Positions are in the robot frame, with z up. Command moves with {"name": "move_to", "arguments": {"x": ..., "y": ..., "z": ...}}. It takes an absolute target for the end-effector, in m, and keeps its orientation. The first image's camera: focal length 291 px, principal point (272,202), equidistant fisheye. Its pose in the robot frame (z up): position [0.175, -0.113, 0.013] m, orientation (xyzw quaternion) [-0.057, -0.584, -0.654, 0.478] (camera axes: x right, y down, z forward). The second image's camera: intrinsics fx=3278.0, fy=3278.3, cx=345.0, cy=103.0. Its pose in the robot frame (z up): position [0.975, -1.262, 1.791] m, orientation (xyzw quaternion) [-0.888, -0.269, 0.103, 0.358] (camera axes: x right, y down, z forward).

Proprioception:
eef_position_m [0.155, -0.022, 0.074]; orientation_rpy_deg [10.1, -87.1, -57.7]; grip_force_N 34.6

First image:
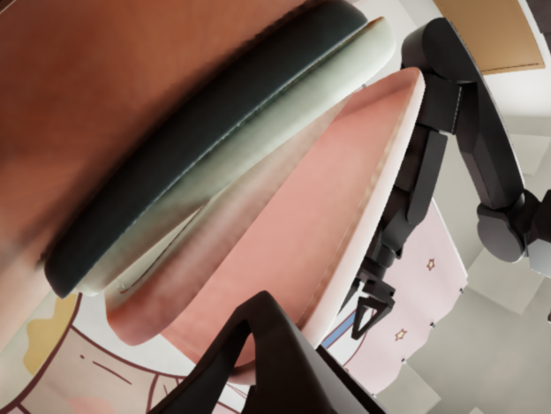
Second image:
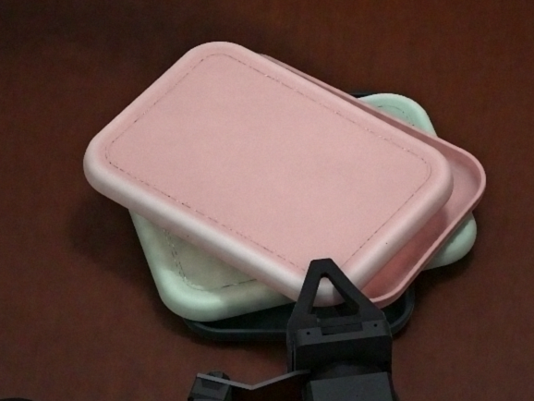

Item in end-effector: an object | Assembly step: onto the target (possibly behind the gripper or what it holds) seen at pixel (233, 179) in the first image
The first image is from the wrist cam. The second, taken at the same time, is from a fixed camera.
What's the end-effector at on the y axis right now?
-0.022
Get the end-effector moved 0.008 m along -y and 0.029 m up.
{"name": "move_to", "arguments": {"x": 0.155, "y": -0.030, "z": 0.103}}
